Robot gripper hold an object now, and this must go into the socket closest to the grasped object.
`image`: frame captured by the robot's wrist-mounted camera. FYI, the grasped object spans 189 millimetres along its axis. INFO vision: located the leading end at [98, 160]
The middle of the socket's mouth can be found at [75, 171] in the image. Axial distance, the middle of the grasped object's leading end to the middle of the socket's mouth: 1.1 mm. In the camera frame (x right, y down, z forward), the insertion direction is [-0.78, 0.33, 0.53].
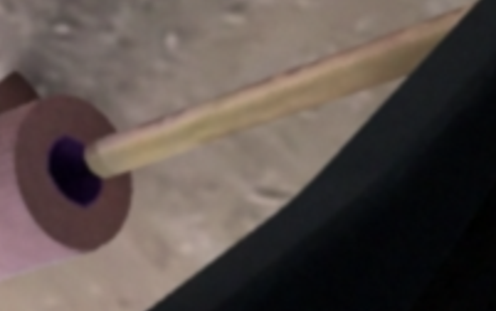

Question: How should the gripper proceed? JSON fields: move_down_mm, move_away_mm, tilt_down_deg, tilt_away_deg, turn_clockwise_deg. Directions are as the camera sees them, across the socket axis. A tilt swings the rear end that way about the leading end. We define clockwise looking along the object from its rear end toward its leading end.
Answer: {"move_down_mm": 0.3, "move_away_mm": -2.6, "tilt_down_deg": 0, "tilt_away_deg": 0, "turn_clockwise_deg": 0}

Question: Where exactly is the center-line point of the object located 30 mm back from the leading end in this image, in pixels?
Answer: [323, 80]

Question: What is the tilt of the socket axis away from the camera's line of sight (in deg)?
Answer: 45°

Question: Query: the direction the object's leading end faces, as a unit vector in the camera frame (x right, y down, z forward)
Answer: [-0.78, 0.33, 0.53]

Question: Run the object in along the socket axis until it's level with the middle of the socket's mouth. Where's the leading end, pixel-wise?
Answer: [91, 162]
